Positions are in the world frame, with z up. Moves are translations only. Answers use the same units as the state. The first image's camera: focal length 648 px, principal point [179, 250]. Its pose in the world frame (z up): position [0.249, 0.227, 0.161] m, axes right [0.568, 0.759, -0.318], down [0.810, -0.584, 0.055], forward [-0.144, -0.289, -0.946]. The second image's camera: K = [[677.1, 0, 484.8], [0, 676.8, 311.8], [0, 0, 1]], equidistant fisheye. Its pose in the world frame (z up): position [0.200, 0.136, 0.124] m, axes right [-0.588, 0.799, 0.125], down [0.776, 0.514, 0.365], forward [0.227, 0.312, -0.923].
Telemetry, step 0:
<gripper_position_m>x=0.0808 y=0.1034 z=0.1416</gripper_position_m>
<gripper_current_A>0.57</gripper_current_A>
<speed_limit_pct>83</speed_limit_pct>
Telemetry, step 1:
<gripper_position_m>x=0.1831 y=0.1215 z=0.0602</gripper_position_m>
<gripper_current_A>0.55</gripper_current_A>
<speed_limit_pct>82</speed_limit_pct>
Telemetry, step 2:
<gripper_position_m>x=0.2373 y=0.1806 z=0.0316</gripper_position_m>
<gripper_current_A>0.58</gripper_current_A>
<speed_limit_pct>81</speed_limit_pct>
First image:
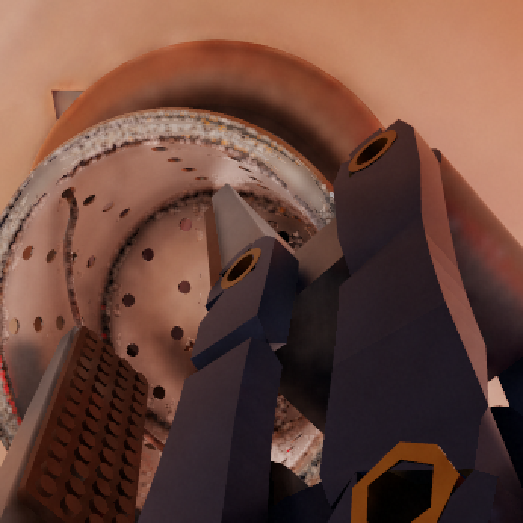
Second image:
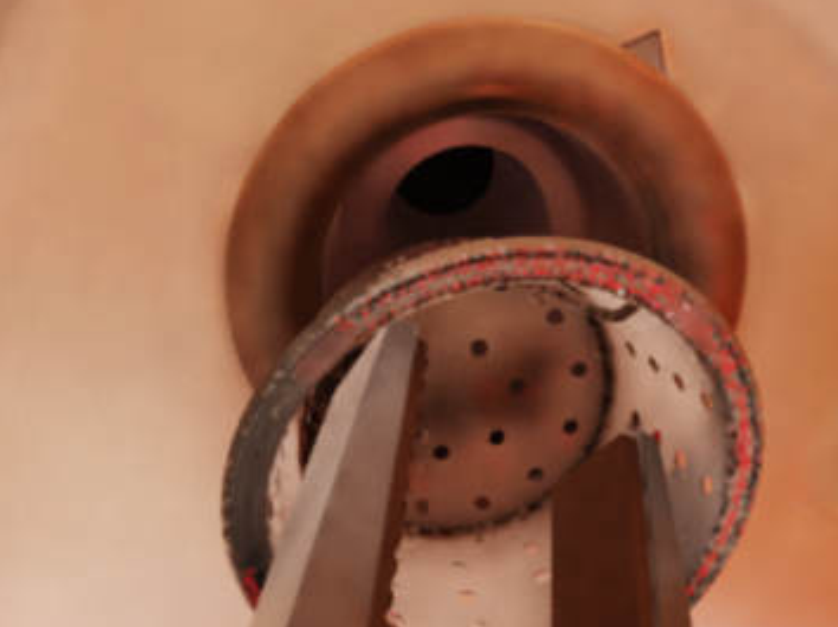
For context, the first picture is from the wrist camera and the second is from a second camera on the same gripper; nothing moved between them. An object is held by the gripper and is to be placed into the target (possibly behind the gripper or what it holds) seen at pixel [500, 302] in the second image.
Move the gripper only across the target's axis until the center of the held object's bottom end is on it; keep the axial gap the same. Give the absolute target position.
x=0.2202 y=0.1805 z=0.0316
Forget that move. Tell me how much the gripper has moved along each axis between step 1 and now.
x=0.0542 y=0.0591 z=-0.0286
